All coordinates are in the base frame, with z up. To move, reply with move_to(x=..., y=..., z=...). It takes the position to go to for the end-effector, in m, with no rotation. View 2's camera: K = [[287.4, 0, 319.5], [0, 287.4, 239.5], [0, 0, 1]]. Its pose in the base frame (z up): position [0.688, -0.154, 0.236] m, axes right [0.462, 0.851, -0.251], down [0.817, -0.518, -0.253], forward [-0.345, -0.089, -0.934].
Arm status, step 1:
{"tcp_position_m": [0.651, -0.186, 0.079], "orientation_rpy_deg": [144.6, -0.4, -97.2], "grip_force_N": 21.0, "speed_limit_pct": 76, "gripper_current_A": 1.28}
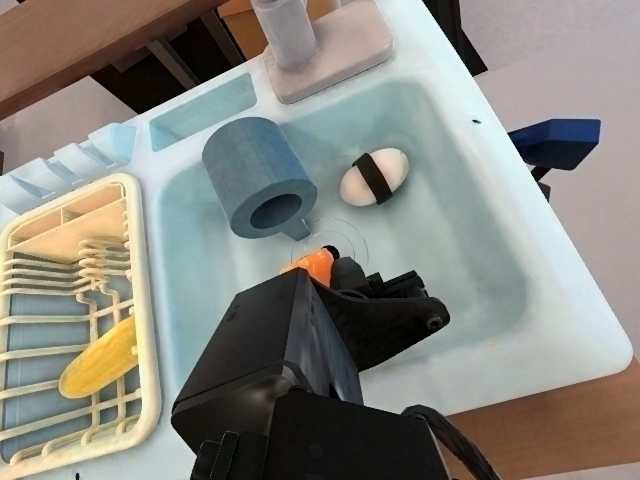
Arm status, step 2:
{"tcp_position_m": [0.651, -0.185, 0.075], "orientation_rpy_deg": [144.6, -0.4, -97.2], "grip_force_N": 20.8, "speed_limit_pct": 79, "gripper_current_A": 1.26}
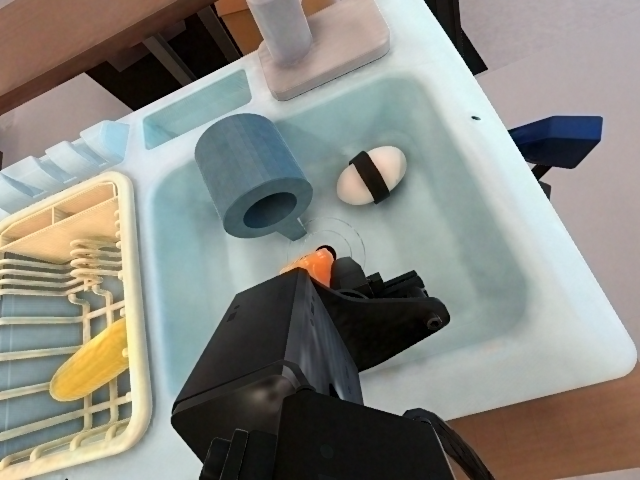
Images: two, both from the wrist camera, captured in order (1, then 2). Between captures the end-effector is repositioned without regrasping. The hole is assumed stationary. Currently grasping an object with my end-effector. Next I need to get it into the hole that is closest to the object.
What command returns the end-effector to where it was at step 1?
move_to(x=0.651, y=-0.186, z=0.079)
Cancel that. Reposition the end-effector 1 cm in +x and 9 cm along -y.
move_to(x=0.661, y=-0.275, z=0.075)
